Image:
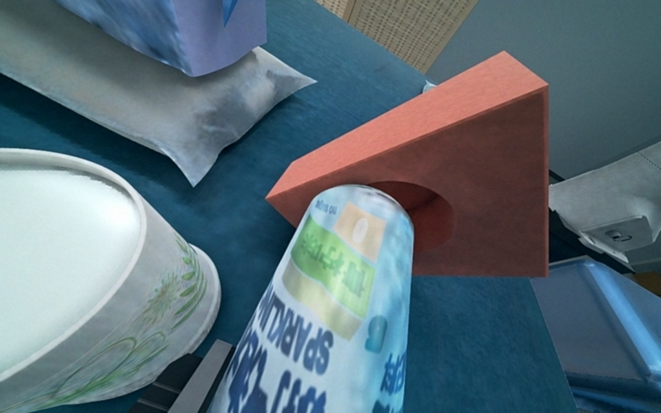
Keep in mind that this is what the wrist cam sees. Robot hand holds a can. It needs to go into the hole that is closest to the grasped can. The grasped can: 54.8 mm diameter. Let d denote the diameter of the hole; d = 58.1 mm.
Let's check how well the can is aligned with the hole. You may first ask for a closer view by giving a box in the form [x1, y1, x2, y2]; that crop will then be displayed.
[190, 63, 540, 413]
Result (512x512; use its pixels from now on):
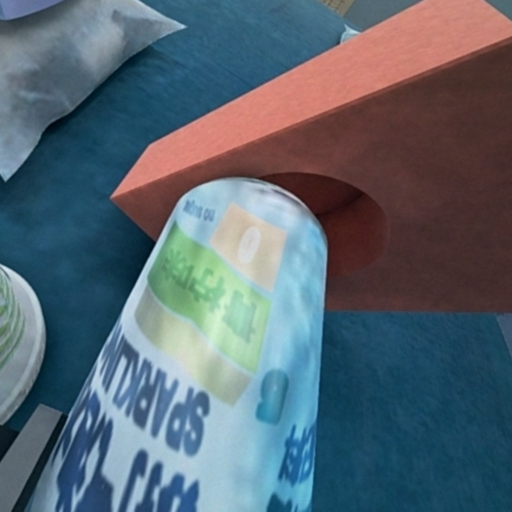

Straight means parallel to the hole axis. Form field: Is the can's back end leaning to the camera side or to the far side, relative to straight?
The back end leans 2° to the far side.

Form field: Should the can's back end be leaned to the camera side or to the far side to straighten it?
The back end should be leaned 2° to the camera side.

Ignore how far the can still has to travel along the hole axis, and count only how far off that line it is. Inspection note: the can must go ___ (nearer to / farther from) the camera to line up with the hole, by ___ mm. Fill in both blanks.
Farther from, 2 mm

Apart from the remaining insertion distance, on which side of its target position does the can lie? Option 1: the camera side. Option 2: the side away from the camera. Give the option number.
1

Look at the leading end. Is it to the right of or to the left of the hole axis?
left

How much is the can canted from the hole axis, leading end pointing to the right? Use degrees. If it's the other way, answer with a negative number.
1

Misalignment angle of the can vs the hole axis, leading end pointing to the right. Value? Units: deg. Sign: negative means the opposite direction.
1
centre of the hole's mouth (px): (296, 234)
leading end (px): (248, 224)
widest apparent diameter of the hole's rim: 171 px
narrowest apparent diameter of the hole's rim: 104 px
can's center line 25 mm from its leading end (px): (231, 284)
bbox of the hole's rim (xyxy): [219, 172, 389, 277]
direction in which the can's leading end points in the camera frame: [0.31, -0.74, 0.60]
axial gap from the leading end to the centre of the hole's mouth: 1 mm
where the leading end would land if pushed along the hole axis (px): (249, 221)
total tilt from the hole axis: 2°
